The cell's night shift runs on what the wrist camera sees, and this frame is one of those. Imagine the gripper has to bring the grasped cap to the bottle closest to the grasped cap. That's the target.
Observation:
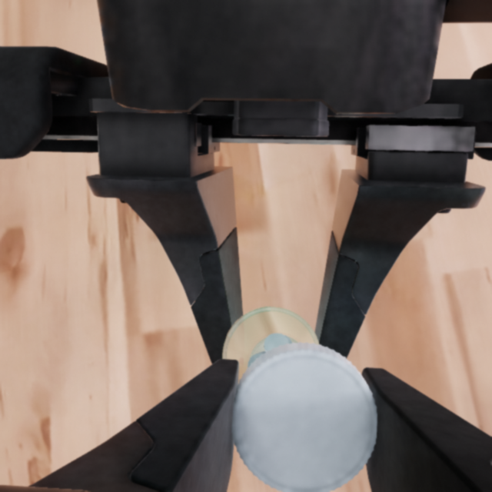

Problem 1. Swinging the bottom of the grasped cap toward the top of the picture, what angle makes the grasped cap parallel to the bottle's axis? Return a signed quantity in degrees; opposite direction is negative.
-16
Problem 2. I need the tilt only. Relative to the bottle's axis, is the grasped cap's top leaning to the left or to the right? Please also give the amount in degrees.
right, 2°
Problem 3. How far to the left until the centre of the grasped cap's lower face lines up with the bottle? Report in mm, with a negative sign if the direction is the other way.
6.2
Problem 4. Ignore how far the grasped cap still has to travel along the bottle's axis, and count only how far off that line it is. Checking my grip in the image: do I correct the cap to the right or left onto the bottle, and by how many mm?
Left, 6.2 mm
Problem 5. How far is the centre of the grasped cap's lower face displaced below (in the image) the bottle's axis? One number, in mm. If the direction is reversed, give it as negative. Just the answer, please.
11.2
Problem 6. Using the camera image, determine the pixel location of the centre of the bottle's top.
x=271, y=356
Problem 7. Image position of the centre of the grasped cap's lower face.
x=301, y=411
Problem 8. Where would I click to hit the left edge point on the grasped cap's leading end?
x=232, y=411
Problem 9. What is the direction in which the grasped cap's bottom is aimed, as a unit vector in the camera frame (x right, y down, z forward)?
[0.04, -0.01, 1.00]
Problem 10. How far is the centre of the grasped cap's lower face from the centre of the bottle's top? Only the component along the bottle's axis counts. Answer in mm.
Can't tell exactly from nearly end-on: roughly 12 to 25 mm. A look from the side would settle it.
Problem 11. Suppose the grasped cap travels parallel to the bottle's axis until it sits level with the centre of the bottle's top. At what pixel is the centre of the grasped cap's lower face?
x=299, y=407
